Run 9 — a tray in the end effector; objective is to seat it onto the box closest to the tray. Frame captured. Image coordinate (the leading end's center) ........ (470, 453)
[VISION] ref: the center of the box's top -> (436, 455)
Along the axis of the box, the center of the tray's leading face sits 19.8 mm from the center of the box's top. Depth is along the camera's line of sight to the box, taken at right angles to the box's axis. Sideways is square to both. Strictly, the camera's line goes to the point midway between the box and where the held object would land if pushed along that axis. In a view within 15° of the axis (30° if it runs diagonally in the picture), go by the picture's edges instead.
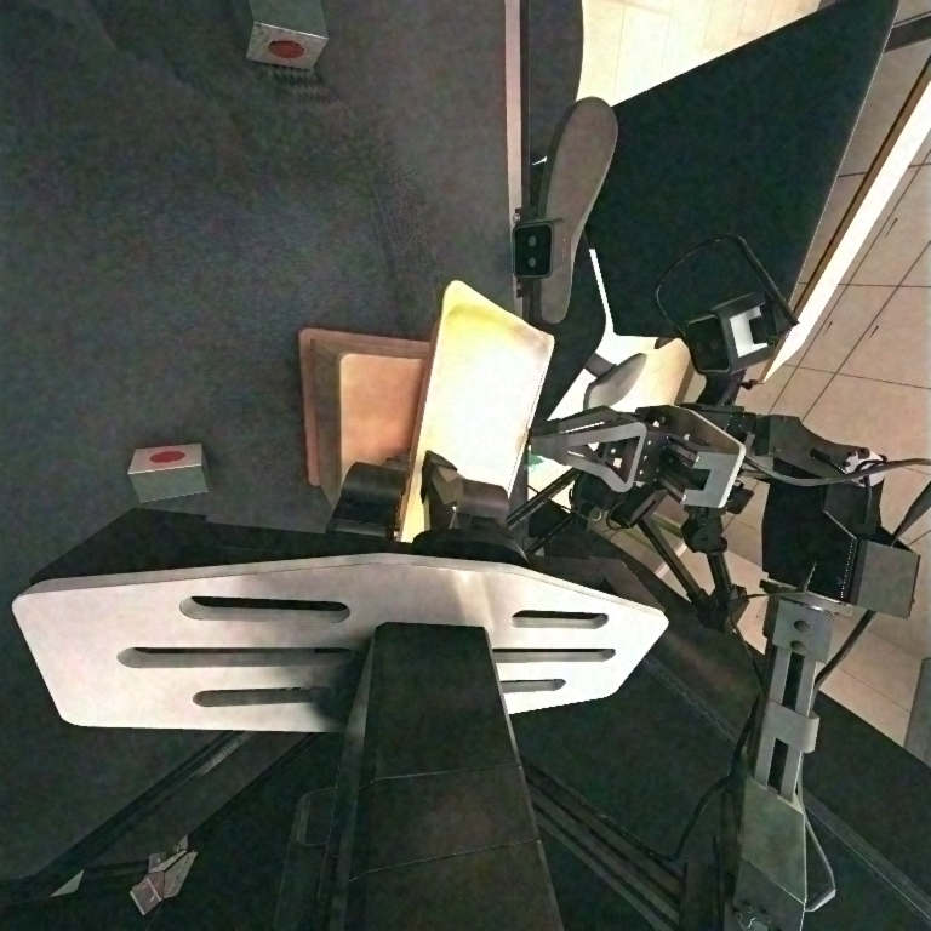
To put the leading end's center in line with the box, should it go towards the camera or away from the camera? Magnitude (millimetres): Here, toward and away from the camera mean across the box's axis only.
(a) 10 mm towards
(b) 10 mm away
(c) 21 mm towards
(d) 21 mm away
a
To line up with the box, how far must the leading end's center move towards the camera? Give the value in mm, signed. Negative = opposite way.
10
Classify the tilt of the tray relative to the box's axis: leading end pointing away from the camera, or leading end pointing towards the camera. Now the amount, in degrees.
Towards, 8°
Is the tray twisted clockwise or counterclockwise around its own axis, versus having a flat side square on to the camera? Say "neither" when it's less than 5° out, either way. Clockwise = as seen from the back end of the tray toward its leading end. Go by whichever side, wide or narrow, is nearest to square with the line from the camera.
Counterclockwise
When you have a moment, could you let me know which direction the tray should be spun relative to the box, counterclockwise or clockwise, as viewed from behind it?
Counterclockwise
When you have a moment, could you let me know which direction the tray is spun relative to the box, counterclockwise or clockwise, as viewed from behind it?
Clockwise
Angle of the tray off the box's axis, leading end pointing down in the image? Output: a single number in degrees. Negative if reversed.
10
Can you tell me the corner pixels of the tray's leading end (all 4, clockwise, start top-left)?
(434, 293), (538, 345), (487, 530), (386, 584)
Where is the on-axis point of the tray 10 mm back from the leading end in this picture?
(480, 457)
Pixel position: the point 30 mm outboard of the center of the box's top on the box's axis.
(457, 472)
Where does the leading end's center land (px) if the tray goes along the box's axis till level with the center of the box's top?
(455, 443)
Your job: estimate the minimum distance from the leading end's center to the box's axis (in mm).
21 mm
